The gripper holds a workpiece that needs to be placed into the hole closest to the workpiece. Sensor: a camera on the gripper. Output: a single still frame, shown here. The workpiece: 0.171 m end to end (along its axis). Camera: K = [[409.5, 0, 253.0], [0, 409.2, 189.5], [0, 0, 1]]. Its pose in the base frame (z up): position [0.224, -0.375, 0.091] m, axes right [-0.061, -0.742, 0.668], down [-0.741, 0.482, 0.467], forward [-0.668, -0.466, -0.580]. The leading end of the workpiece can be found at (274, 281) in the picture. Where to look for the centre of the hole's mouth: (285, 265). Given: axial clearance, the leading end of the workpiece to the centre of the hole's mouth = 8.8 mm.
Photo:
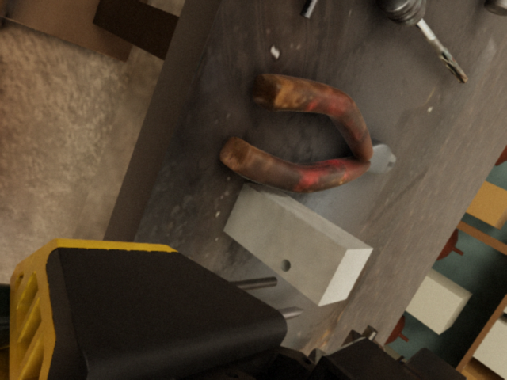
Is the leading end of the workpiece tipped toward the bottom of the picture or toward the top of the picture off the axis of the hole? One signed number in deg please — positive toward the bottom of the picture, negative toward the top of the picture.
1
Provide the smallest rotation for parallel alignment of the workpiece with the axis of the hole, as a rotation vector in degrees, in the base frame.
[1, -1, 1]
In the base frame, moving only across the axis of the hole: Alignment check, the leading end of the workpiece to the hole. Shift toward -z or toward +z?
-z
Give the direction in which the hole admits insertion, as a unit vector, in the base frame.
[-0.63, -0.78, 0.00]
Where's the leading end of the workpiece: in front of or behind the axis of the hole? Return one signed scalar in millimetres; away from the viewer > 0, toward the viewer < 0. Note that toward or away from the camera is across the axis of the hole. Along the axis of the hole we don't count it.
1.9
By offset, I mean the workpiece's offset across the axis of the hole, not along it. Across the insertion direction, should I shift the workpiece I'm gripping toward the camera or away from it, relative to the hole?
I should shift it toward the camera.
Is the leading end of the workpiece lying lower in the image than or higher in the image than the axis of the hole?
Lower
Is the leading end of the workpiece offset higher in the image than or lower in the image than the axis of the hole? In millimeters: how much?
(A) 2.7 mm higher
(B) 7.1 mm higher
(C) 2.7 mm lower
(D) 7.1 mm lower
D
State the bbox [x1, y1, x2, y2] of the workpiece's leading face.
[270, 276, 278, 286]
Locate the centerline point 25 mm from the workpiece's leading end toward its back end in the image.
(241, 284)
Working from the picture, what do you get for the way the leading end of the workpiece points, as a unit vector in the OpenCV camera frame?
[0.62, 0.12, 0.78]
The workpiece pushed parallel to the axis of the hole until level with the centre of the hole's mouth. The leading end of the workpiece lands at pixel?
(284, 280)
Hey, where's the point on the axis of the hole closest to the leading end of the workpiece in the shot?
(275, 266)
